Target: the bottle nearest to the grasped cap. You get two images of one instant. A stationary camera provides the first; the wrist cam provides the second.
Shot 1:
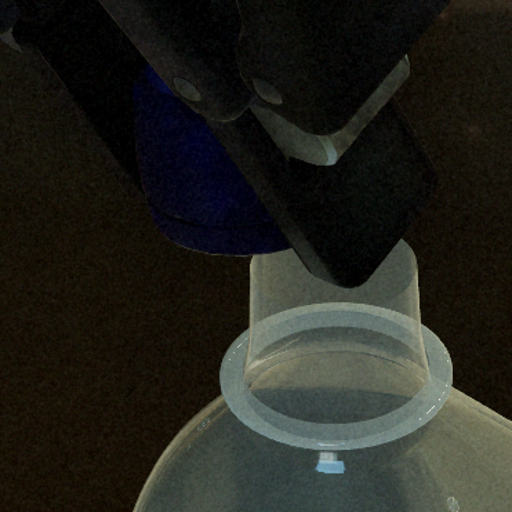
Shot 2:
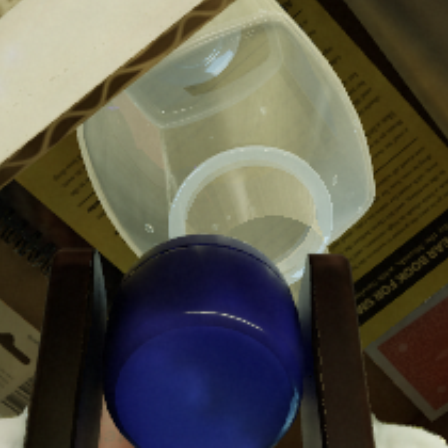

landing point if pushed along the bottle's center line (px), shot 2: (200, 289)
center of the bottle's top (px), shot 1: (333, 265)
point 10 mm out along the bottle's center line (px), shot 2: (279, 306)
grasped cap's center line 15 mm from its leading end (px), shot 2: (203, 366)
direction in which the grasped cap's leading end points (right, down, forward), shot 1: [0.10, 0.88, 0.47]
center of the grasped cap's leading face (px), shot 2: (204, 308)
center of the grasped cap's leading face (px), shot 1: (258, 203)
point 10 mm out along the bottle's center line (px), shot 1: (332, 204)
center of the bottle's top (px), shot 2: (268, 274)
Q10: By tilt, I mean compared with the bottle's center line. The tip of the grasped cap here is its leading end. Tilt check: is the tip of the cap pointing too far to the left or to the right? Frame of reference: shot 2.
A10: right
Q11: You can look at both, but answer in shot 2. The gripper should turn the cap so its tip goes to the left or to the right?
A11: So the tip goes to the left.
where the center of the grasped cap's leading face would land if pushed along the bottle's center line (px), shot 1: (260, 239)
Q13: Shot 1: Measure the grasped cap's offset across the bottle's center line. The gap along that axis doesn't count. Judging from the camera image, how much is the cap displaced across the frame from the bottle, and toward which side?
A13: 10.0 mm toward the left
